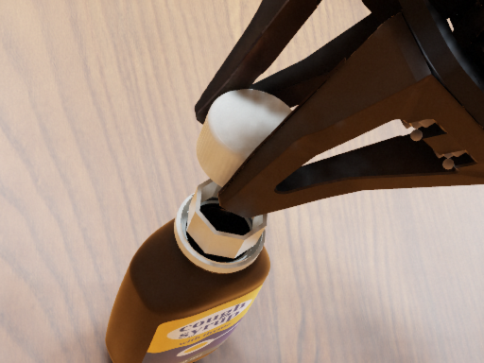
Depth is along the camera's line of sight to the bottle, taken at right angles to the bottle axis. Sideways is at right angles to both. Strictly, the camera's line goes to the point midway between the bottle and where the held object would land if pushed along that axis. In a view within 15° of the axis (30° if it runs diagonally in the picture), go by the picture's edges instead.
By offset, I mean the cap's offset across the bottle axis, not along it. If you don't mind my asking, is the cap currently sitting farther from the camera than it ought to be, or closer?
farther

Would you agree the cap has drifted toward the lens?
No

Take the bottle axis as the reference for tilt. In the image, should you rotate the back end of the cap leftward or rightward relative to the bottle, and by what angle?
Rightward, 2°

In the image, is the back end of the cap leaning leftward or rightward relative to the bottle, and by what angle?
Leftward, 2°

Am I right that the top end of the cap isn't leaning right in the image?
Yes

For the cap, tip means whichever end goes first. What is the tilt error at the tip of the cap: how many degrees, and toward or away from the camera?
3° toward the camera

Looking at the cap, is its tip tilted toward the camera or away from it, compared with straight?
toward
